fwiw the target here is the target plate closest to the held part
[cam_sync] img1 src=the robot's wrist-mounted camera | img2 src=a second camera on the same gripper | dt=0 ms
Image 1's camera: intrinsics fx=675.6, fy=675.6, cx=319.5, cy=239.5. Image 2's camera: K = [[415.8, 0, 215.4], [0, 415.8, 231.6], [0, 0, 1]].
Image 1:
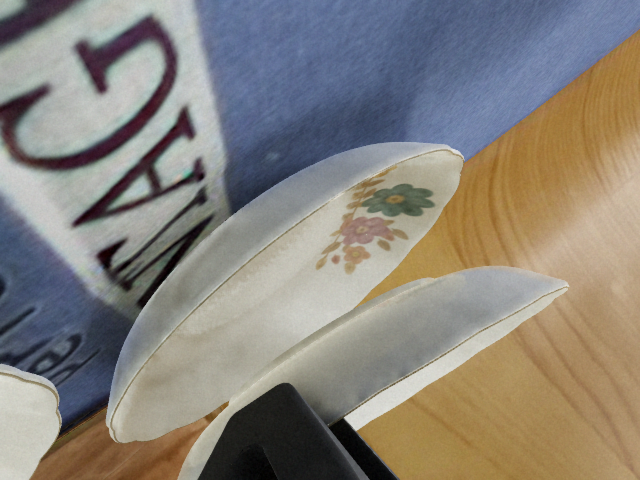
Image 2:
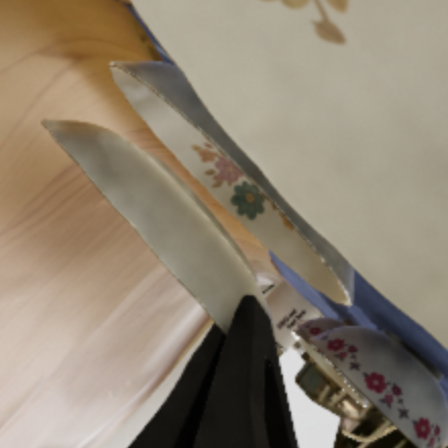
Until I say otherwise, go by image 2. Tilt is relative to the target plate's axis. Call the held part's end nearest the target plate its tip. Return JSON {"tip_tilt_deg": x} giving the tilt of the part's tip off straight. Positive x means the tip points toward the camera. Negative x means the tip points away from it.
{"tip_tilt_deg": -7}
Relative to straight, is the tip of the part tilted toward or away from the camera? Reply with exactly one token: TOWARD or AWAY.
AWAY
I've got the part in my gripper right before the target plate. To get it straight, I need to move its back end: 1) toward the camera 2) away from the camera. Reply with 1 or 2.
2
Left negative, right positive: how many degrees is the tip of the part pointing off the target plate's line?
4°
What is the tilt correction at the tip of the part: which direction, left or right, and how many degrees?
Left, 4°
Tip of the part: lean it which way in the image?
Left
